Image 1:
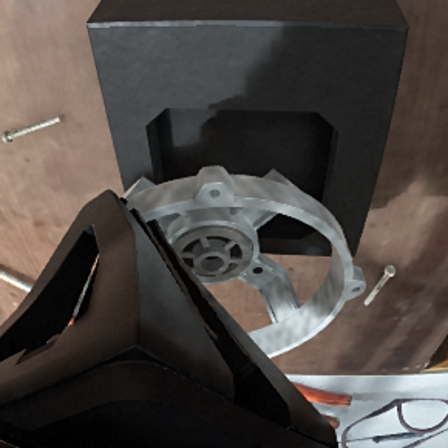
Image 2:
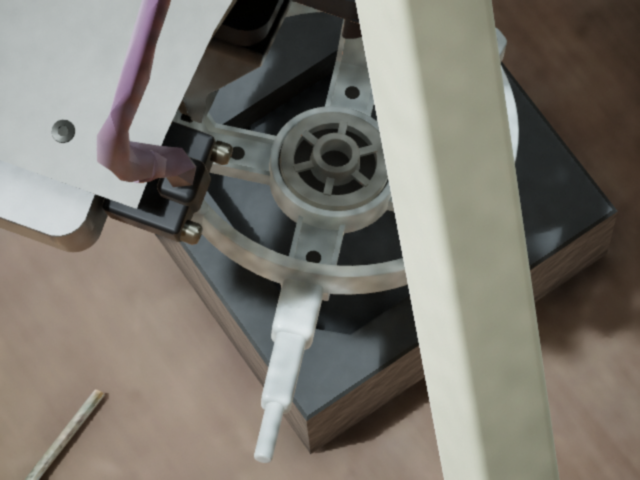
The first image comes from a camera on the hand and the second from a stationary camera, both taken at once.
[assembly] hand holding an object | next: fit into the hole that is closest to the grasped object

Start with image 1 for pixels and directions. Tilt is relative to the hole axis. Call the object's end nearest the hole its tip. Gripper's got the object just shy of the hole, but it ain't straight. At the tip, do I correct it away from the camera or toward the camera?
Toward

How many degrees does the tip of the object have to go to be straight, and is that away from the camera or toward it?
7°, toward the camera

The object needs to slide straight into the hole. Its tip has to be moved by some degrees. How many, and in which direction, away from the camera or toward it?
7 degrees, toward the camera.

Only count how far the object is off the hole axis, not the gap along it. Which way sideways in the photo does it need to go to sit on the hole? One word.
right

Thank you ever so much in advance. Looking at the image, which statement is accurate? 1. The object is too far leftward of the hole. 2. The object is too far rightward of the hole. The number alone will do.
1

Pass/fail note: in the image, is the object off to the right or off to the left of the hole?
Off to the left

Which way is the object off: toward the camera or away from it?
Away from the camera, 4.2 mm.

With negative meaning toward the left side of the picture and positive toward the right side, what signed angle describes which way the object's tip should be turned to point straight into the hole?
+10°
